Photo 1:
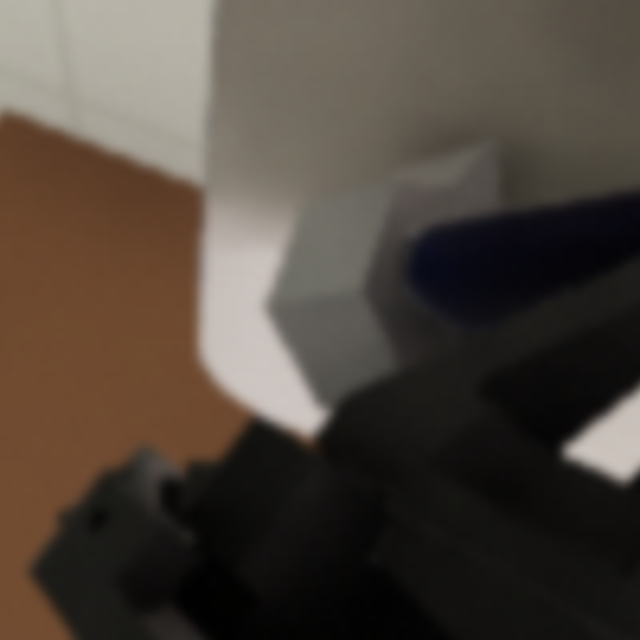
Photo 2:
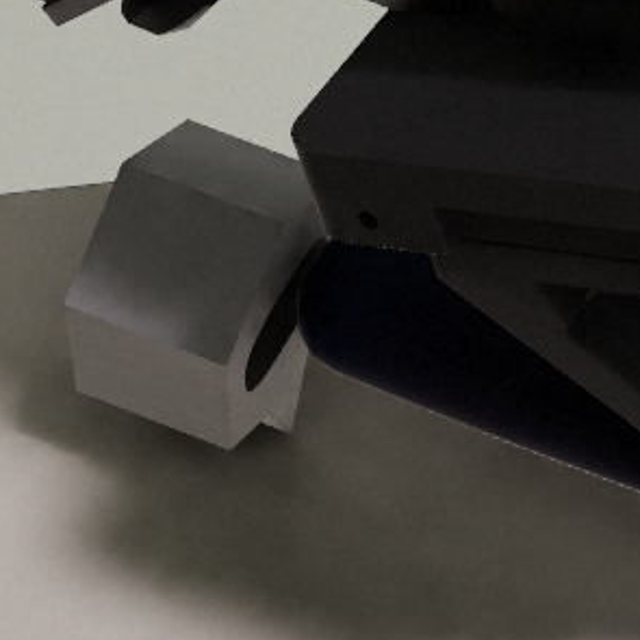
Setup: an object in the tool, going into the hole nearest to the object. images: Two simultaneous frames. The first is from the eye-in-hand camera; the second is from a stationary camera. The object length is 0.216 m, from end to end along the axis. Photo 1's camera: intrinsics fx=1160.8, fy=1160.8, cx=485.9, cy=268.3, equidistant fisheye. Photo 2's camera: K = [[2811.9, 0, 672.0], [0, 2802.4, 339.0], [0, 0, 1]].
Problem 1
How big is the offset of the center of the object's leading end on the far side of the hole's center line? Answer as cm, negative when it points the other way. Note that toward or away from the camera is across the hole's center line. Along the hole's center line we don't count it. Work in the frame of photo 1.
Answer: -0.7
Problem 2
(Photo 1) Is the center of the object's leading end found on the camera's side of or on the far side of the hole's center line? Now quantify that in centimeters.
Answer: Camera's side, 0.7 cm
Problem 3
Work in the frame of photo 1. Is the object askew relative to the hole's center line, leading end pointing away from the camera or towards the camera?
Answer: Towards
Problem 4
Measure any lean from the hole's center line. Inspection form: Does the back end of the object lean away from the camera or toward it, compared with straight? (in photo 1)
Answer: The back end leans 4° away from the camera.
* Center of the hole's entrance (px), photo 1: [452, 289]
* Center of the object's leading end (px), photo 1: [427, 290]
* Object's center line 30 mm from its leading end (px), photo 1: [578, 261]
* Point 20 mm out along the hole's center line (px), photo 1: [543, 272]
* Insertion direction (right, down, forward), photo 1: [-0.74, 0.14, 0.66]
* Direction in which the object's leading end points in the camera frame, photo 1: [-0.78, 0.15, 0.60]
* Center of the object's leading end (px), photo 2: [312, 268]
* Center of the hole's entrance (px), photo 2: [287, 313]
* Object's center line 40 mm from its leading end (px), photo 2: [560, 382]
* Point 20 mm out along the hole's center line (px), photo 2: [413, 361]
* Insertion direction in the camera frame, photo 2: [-0.93, -0.35, 0.14]
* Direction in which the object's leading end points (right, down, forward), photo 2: [-0.90, -0.41, 0.14]
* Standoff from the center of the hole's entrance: 0.1 cm
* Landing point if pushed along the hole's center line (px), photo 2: [305, 266]
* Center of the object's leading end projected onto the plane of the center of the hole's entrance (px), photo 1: [422, 291]
